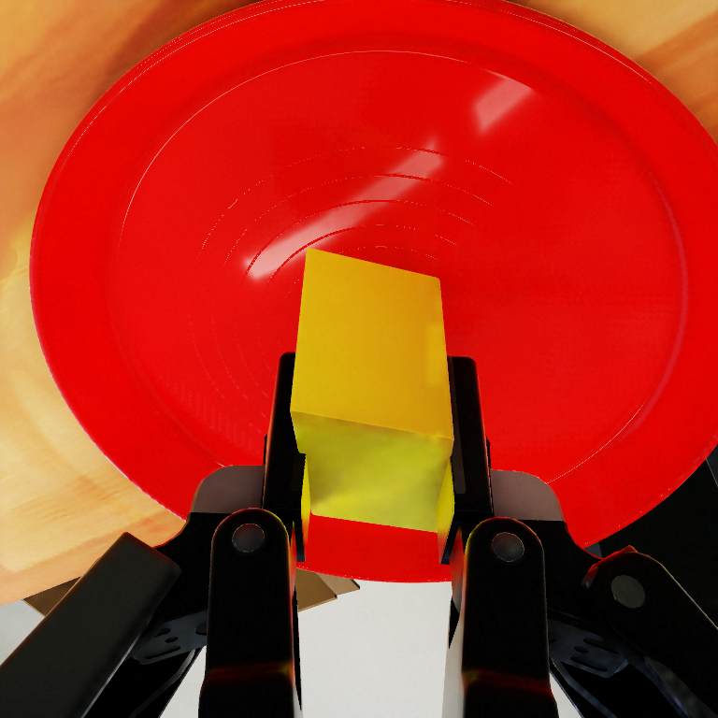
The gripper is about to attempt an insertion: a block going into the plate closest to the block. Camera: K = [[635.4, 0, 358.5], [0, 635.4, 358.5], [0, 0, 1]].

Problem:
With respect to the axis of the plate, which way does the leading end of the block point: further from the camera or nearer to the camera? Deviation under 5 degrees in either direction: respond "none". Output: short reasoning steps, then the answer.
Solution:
If it were straight, the block would be seen about 35° from end-on
It's seen about 48° from end-on
Its tail end leans 48 - 35 = 13° further from the camera, so its leading end points nearer to the camera
Answer: nearer
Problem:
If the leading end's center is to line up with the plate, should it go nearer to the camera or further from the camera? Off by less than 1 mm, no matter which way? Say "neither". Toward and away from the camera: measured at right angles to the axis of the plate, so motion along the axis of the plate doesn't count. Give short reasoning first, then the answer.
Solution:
Leading end at (375, 325), plate at (379, 385)
Gap along the axis ≈ 8.8 mm
Pushed straight in, it lands at (378, 303)
Its miss has a component of 80.6 px nearer to the camera
Scale that way ≈ 3.18 px/mm
Offset = 80.6 / 3.18 = 25.3 mm
Answer: further
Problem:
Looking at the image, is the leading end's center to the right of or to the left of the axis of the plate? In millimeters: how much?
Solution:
2.6 mm left
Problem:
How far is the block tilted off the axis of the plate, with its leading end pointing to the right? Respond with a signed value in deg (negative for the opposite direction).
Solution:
-5
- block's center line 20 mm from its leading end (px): (375, 397)
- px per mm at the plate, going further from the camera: 2.9
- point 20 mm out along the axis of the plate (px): (374, 439)
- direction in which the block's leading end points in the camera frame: [0.02, -0.78, 0.63]
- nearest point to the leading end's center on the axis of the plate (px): (377, 407)
